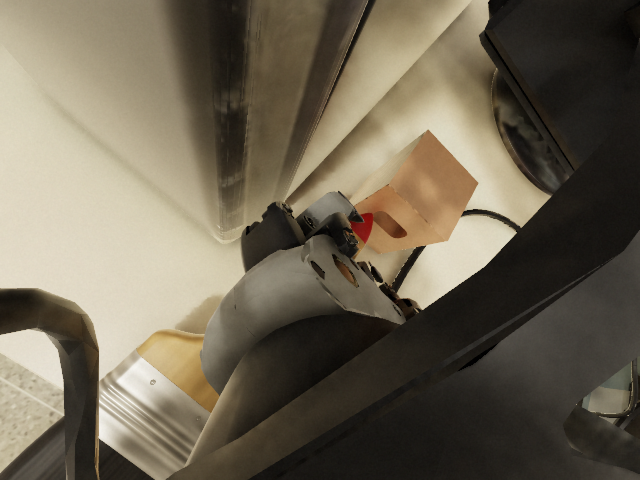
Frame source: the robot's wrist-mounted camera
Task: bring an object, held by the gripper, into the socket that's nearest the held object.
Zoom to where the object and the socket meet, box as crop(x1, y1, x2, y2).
crop(330, 160, 440, 270)
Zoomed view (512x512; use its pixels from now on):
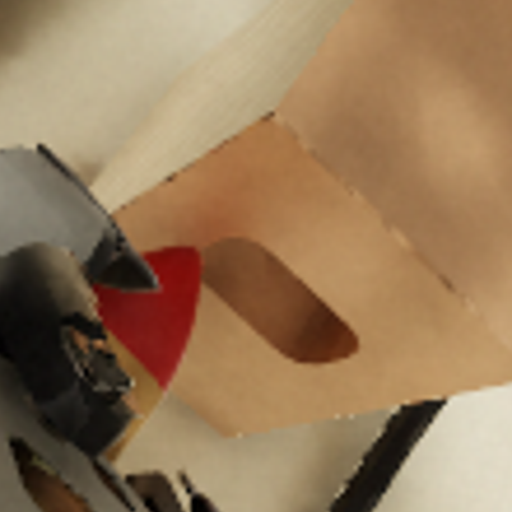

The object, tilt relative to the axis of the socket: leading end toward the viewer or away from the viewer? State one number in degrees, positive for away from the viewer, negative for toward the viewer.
+0.5

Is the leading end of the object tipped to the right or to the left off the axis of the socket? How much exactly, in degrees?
4.7 deg right

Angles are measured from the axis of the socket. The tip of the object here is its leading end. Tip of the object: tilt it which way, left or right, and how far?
4.7° to the left

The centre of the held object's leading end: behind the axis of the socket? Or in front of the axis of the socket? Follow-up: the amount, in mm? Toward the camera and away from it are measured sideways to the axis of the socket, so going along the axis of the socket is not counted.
2 mm in front
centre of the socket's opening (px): (273, 303)
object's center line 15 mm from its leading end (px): (140, 311)
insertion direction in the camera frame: [0.58, -0.74, 0.34]
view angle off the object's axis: 58.1 deg
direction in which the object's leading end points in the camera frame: [0.64, -0.69, 0.33]
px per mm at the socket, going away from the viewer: 3.2
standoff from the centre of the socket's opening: 1 mm
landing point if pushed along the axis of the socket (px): (195, 247)
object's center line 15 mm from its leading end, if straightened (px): (146, 316)
